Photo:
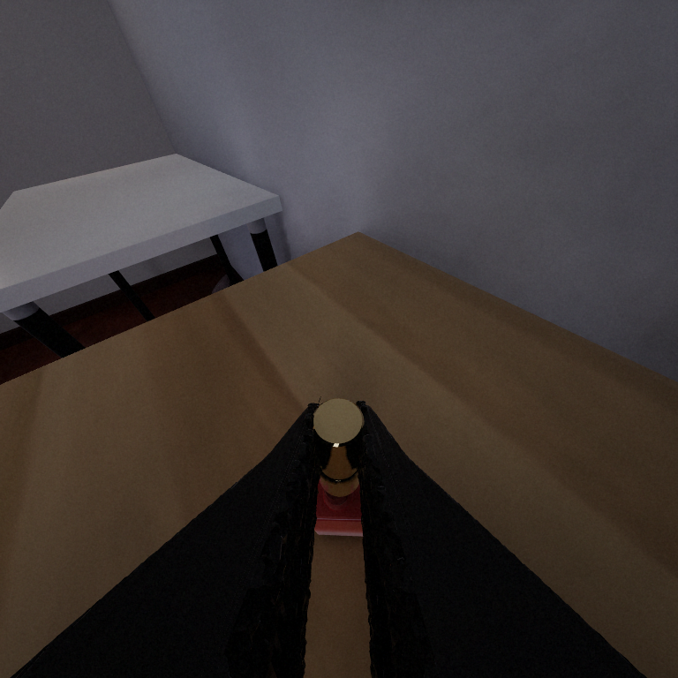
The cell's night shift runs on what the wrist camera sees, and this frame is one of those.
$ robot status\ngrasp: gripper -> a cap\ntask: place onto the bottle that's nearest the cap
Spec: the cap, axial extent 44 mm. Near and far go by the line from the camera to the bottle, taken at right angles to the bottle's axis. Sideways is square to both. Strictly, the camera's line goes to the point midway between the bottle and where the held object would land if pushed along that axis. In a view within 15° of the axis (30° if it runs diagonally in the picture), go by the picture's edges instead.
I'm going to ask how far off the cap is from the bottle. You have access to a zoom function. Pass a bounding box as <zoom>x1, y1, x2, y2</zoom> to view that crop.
<zoom>300, 430, 400, 530</zoom>
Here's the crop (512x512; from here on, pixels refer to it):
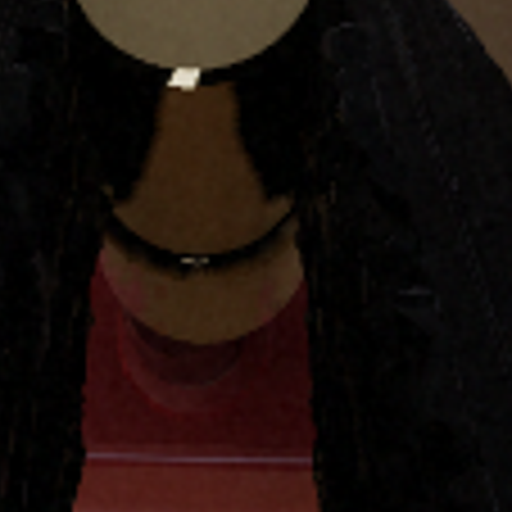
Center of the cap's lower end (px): [204, 219]
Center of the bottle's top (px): [181, 293]
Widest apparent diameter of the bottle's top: 128 px
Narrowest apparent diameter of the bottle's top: 114 px
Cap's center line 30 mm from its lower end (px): [197, 53]
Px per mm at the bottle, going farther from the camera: 12.2
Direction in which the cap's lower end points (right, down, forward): [0.02, 0.70, 0.71]
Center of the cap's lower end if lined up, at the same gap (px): [153, 219]
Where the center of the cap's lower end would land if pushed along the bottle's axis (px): [226, 293]
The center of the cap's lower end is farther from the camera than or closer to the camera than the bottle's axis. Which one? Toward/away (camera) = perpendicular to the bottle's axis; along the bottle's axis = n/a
Closer
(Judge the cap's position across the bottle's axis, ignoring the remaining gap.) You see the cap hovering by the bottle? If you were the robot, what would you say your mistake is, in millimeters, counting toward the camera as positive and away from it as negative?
+2 mm
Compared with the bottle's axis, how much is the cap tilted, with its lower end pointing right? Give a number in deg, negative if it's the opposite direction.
-5
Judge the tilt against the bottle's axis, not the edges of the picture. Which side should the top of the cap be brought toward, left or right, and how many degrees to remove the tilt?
Left, 5°
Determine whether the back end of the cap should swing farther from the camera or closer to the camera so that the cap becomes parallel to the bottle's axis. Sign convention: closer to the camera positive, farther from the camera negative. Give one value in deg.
-2
